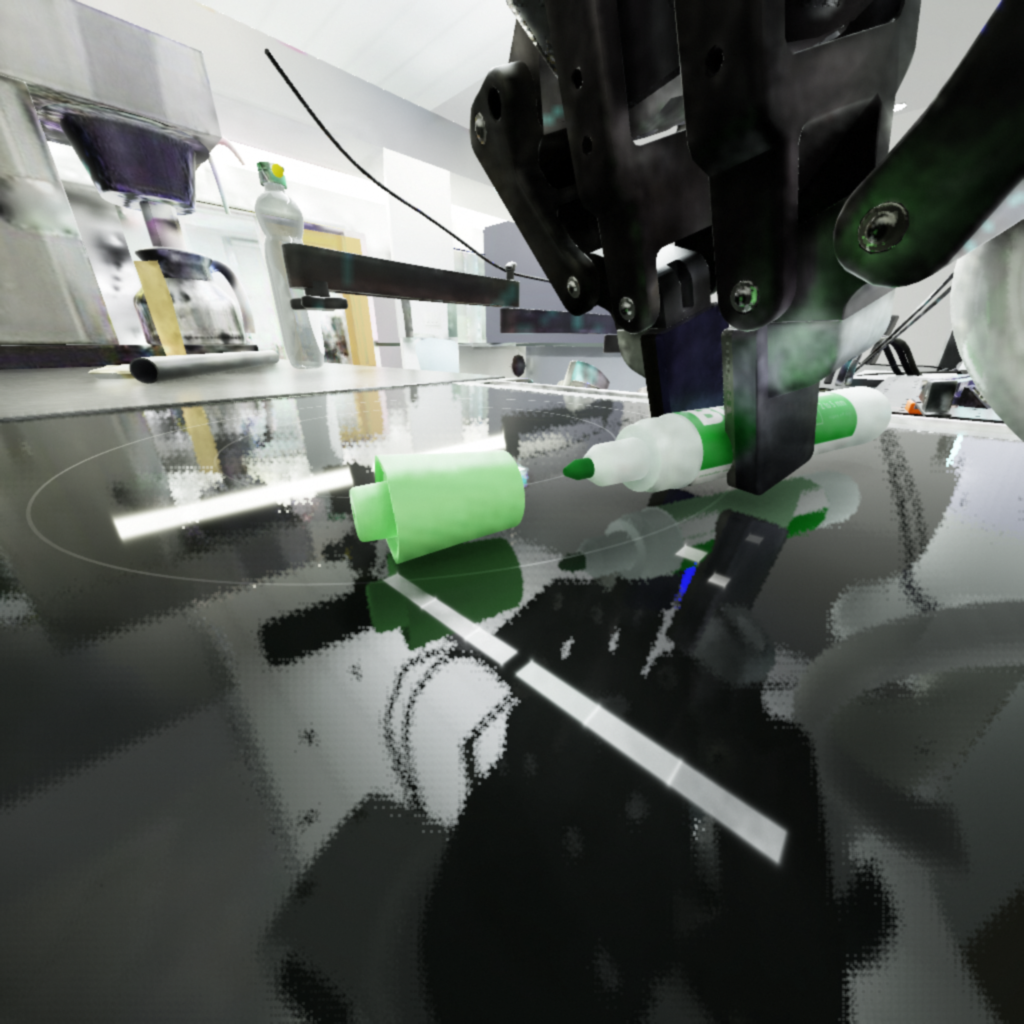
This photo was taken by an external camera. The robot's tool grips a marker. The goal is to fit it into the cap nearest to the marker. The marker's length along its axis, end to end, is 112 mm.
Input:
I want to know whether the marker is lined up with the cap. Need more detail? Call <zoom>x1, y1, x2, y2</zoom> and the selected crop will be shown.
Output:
<zoom>490, 350, 730, 590</zoom>
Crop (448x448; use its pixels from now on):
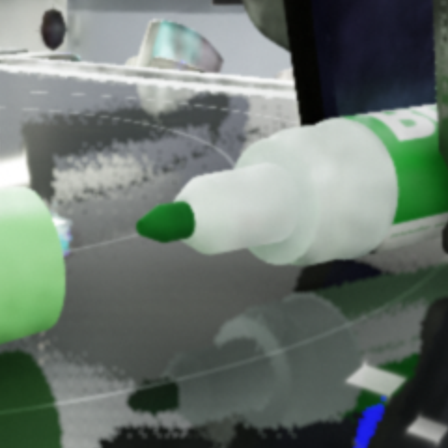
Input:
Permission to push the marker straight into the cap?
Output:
Yes. It's lined up and straight, so push it straight in.
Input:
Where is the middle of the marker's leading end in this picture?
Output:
[139, 228]
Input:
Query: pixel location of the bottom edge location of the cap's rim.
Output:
[41, 324]
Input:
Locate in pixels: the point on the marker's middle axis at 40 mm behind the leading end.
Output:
[390, 179]
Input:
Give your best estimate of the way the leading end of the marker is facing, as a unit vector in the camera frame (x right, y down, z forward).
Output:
[-0.89, 0.20, -0.41]
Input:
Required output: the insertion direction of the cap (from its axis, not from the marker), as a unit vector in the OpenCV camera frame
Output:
[-0.89, 0.18, -0.42]
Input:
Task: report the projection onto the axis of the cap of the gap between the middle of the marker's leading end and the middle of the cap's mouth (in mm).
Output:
13.1 mm
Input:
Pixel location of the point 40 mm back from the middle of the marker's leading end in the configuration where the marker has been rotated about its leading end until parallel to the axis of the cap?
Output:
[390, 186]
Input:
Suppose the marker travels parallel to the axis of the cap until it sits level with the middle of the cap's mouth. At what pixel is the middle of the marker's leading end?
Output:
[33, 245]
